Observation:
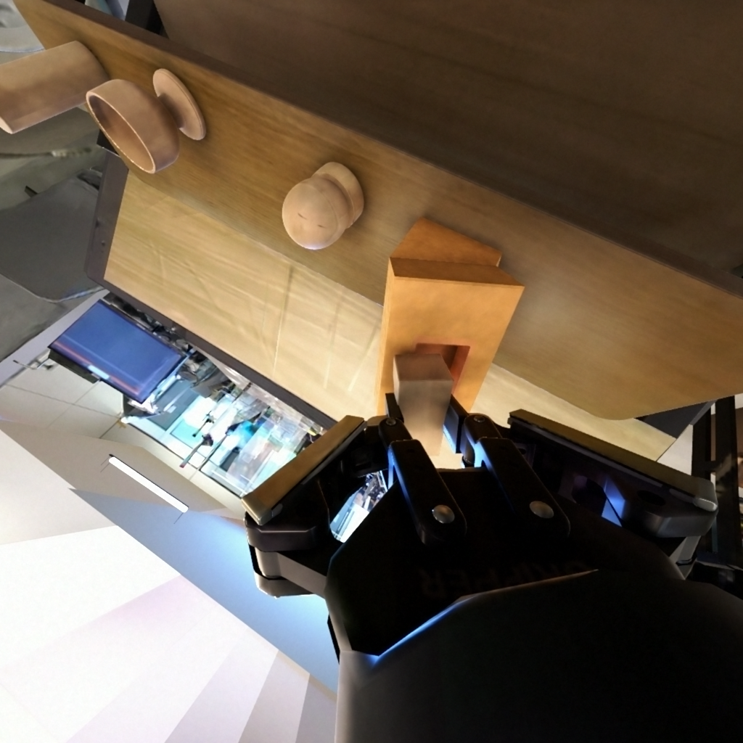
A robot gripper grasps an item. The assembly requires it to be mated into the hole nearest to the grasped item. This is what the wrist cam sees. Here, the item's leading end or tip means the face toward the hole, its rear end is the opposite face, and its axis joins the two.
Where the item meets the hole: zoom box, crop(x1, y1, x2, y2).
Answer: crop(340, 290, 520, 470)
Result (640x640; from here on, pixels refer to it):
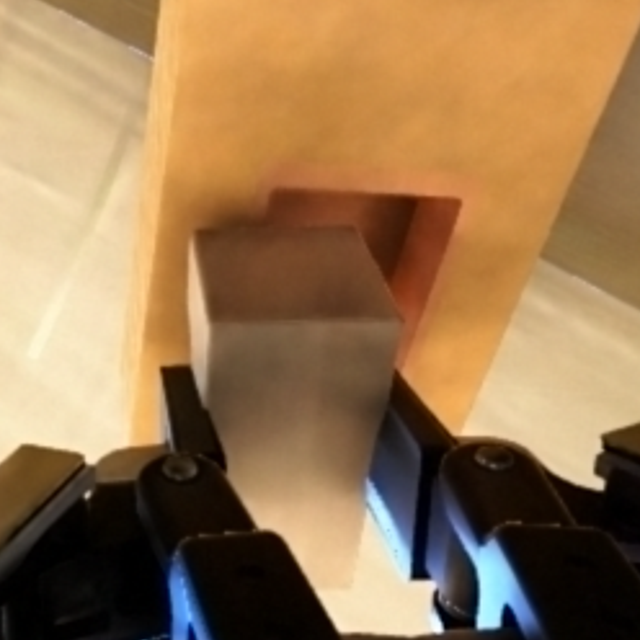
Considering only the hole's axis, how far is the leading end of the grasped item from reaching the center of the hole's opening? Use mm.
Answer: 5 mm
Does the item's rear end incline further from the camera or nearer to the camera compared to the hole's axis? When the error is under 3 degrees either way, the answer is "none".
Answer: nearer
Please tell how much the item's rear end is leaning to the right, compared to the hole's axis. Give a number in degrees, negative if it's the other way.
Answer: 2
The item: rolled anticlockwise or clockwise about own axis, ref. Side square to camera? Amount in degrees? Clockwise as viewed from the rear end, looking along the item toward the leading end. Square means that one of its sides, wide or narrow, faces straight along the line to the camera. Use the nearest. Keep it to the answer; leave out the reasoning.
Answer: clockwise, 16 degrees
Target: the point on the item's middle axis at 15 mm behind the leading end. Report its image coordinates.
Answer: [273, 416]
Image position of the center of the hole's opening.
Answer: [326, 337]
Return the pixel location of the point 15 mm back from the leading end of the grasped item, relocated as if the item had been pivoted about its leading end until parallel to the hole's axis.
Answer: [271, 421]
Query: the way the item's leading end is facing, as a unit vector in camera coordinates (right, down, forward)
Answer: [-0.03, -0.54, 0.84]
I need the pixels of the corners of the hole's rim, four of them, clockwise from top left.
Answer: [271, 186], [465, 198], [370, 457], [214, 450]
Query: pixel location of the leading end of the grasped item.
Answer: [259, 364]
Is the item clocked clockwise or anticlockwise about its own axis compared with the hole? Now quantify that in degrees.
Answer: anticlockwise, 5 degrees
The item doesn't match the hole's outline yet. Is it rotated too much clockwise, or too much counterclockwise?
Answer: It's rotated too much counterclockwise.
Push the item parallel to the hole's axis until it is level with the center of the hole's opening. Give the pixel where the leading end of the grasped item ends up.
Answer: [255, 346]
